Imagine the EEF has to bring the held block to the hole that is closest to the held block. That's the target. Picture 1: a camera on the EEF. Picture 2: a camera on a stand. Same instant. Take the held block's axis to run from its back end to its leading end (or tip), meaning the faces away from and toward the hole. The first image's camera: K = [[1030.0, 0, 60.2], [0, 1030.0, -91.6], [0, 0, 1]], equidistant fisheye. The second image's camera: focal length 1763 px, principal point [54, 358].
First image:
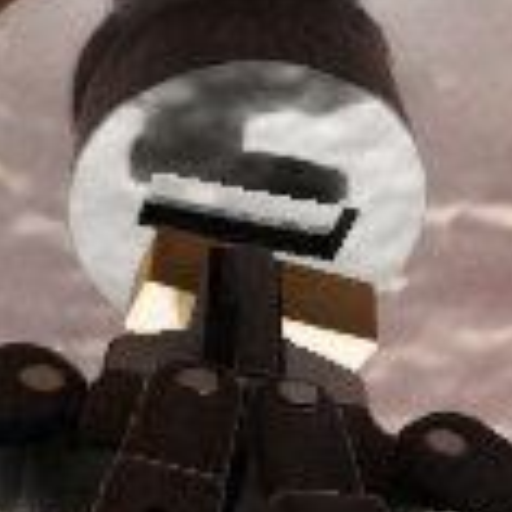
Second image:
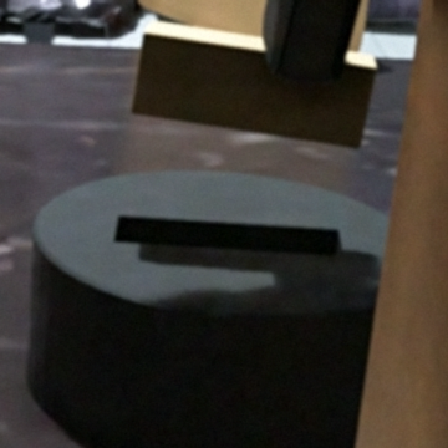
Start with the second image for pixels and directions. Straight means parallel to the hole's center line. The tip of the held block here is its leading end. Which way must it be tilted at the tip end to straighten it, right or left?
right
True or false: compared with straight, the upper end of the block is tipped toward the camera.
False
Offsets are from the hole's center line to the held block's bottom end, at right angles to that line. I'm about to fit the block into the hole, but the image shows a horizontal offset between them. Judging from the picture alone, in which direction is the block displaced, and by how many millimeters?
Right, 1 mm.
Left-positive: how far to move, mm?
1 mm
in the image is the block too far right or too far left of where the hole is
too far right
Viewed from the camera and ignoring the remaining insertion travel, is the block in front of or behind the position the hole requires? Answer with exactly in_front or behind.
in_front
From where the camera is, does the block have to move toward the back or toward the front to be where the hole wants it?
back
